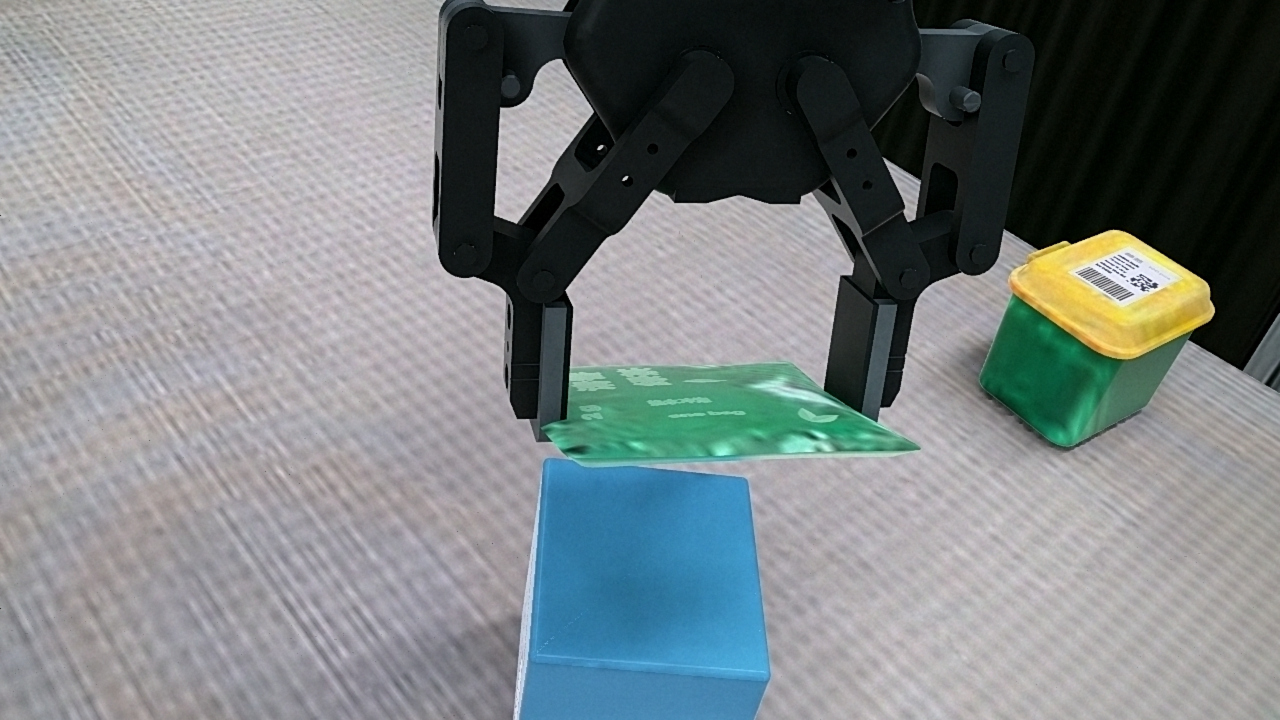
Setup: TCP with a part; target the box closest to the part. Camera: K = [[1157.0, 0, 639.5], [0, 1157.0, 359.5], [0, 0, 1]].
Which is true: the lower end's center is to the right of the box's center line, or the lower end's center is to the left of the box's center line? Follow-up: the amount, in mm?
right, 2.1 mm
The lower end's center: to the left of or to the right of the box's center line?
right
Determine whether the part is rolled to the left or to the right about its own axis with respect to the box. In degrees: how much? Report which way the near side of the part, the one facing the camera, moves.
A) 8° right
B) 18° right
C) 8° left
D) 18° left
A
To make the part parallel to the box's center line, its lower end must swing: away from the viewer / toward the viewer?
away
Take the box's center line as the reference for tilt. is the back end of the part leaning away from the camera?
yes
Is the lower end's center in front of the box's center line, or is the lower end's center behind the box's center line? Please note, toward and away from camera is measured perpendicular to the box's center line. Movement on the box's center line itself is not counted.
in front
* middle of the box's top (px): (649, 557)
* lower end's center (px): (691, 414)
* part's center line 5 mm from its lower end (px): (691, 396)
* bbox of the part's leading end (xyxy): [517, 373, 911, 472]
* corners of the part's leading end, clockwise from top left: (517, 379), (783, 373), (911, 459), (561, 472)
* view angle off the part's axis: 76°
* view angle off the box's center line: 42°
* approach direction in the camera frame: [-0.15, 0.77, 0.62]
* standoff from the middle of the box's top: 62.6 mm
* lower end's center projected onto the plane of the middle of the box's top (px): (654, 567)
